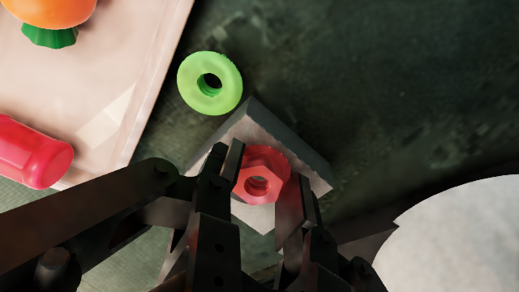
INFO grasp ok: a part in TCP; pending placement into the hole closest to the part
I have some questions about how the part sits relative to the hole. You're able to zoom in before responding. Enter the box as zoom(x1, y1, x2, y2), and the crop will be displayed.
zoom(180, 80, 320, 220)
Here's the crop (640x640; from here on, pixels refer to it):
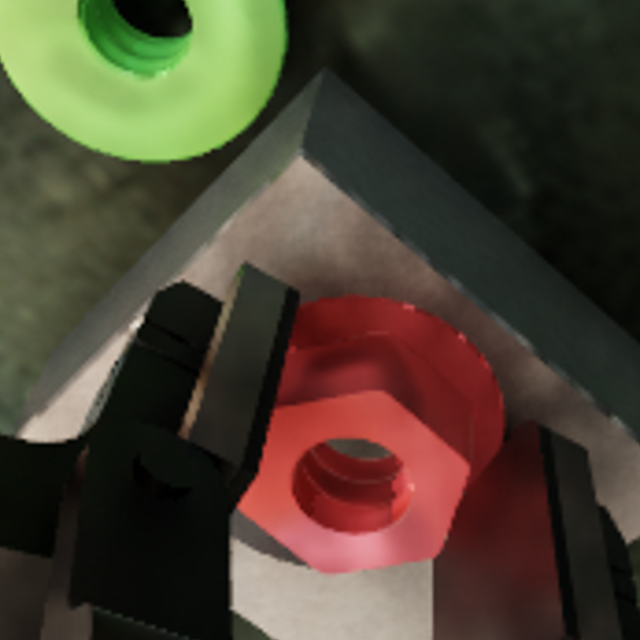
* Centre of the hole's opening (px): (329, 450)
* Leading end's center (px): (362, 416)
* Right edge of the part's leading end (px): (501, 440)
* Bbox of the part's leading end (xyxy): [222, 293, 504, 526]
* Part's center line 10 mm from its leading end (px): (354, 469)
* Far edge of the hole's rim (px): (310, 567)
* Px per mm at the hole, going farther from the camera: 6.5
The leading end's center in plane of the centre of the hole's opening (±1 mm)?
Yes
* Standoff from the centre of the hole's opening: 1.0 mm
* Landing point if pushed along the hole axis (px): (363, 411)
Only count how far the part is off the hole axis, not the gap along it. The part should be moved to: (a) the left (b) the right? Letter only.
a
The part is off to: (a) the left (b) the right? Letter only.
b
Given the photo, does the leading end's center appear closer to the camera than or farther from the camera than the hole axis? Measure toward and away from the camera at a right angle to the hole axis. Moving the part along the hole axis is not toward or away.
Closer
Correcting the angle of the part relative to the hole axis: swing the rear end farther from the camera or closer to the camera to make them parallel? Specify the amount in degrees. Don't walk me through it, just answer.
Farther, 1.7 deg
